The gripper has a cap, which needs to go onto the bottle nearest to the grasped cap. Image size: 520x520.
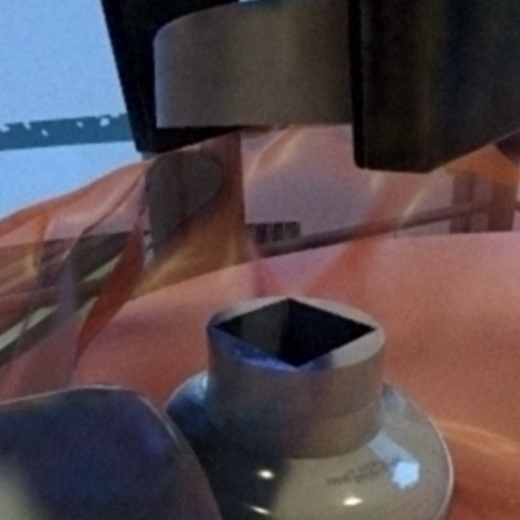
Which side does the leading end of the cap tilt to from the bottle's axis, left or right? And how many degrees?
2° left
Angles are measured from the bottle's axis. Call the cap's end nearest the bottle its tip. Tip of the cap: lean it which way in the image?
Right
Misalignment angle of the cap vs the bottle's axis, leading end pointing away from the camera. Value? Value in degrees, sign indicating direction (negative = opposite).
-1
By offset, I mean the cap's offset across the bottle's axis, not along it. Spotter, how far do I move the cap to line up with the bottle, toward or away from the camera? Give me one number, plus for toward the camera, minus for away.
-11 mm
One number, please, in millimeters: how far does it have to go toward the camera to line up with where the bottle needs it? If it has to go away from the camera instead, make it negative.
-11 mm
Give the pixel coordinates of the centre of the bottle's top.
(291, 326)
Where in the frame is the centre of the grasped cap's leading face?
(301, 124)
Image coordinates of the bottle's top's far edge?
(292, 296)
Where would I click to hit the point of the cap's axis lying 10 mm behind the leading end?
(306, 43)
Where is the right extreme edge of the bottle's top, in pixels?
(384, 330)
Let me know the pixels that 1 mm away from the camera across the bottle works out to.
2.3
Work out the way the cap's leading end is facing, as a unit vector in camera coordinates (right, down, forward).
[0.02, 0.95, 0.30]
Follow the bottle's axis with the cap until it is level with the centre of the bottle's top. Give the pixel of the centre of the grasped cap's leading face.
(297, 355)
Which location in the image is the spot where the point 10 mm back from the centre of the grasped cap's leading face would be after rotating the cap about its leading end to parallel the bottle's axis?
(302, 43)
